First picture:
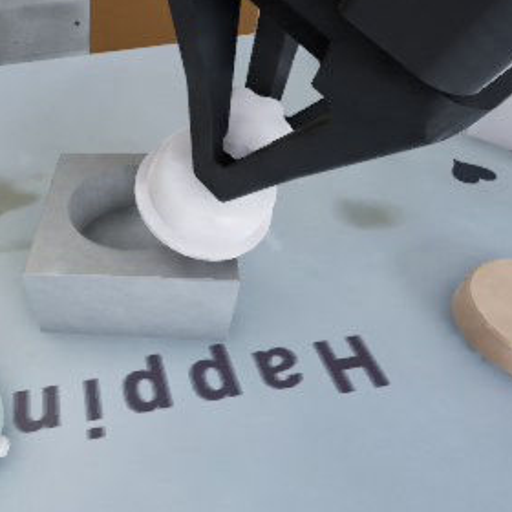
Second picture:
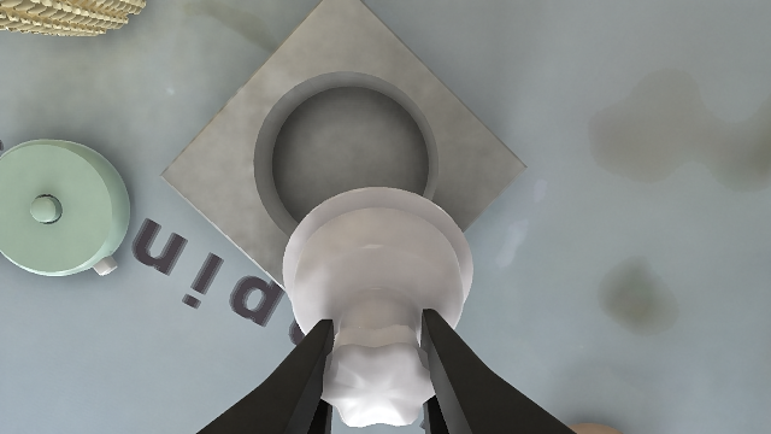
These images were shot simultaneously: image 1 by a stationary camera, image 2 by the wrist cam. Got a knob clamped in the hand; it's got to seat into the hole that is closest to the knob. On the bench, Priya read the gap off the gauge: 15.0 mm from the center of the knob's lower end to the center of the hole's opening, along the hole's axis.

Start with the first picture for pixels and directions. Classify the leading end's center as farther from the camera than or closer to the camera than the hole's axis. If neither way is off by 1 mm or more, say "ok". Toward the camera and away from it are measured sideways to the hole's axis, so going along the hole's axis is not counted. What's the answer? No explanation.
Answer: closer

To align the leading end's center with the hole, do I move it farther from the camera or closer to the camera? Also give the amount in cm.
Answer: 1.4 cm farther

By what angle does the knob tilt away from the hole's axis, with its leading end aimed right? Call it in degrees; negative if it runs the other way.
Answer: -14.3

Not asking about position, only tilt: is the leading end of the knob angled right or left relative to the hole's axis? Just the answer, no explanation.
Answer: left

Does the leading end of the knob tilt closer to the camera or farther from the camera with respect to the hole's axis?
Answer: farther

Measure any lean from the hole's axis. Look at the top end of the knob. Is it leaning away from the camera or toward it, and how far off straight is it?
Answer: Toward the camera, 16.2 degrees

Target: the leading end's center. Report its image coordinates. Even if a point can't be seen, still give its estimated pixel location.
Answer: [201, 198]

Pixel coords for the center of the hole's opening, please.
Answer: [133, 203]

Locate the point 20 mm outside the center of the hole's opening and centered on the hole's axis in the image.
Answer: [132, 164]

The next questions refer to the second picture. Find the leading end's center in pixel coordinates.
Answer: [378, 270]

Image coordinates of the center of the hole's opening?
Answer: [346, 166]

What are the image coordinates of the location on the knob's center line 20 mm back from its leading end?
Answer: [377, 316]

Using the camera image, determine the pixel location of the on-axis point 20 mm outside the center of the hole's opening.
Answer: [342, 166]

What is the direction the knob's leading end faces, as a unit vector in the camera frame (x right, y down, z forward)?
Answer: [-0.01, -0.46, 0.89]

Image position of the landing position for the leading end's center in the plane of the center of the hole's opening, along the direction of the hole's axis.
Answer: [377, 260]

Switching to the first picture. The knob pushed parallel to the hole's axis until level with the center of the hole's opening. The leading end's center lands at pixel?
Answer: [198, 227]
